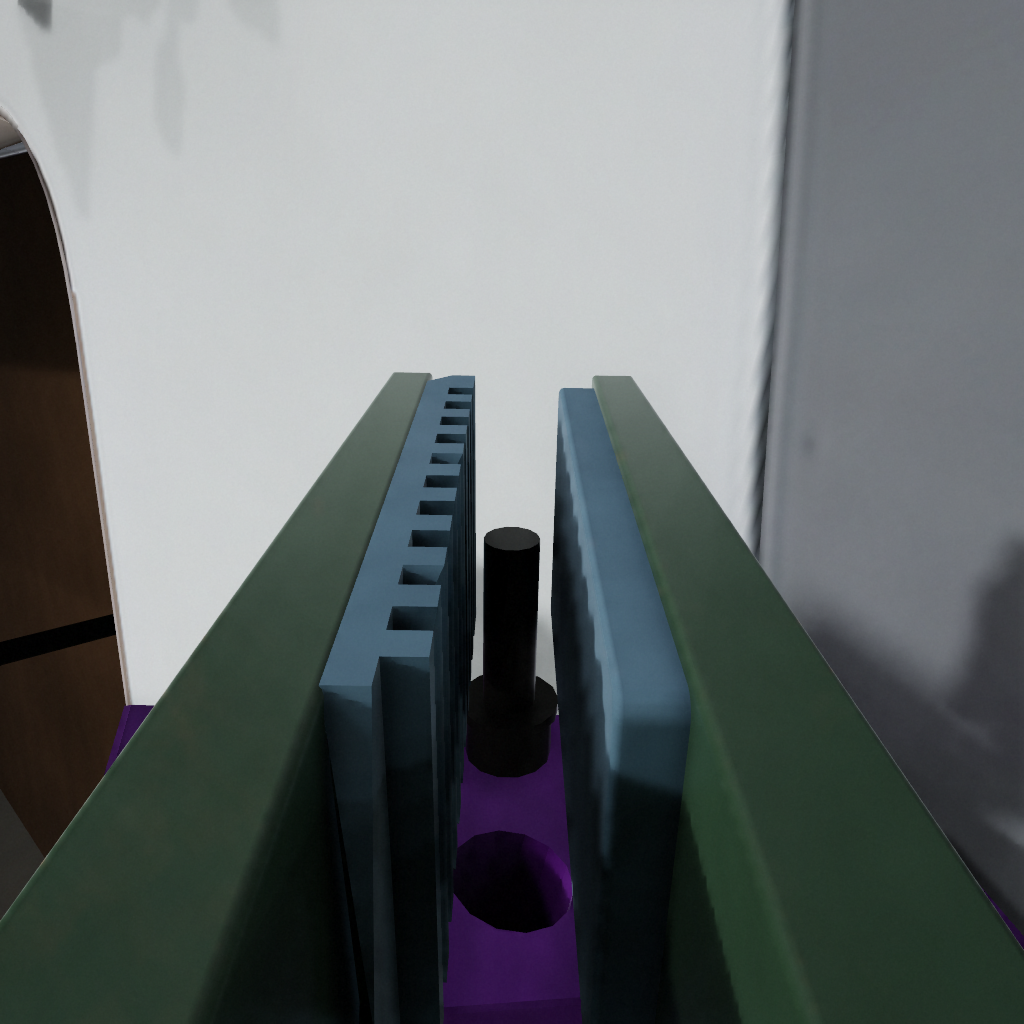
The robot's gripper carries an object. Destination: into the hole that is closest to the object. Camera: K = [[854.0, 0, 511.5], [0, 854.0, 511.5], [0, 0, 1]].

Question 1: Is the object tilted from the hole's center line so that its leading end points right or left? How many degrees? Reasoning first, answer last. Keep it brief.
Leading end at (507, 749)
20 mm back along its center line: (511, 568)
If it were straight, that would be at (550, 572)
The difference has a component of 39.0 px left
At about 11.15 px/mm, that's 39.0 / 11.15 = 3.5 mm
Its rear end leans asin(3.5 / 20) = 10° that way, so its leading end points right
Final answer: Right, 10°
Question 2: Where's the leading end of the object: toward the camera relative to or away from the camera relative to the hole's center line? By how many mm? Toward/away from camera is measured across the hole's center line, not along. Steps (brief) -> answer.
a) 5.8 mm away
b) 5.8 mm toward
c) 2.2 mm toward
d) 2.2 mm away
Leading end at (507, 749), hole at (511, 878)
Gap along the axis ≈ 13.8 mm
Pushed straight in, it lands at (482, 853)
Its miss has a component of 16.2 px away from the camera
Scale that way ≈ 7.34 px/mm
Offset = 16.2 / 7.34 = 2.2 mm
Final answer: d
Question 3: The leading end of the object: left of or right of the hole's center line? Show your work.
Leading end at (507, 749), hole at (511, 878)
Gap along the axis ≈ 13.8 mm
Pushed straight in, it lands at (482, 853)
Its miss has a component of 34.5 px left
Scale that way ≈ 9.68 px/mm
Offset = 34.5 / 9.68 = 3.6 mm
Final answer: Left
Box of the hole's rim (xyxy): [449, 830, 573, 933]
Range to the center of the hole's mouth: 9.5 cm
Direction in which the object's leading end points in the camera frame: [-0.02, 0.92, 0.40]
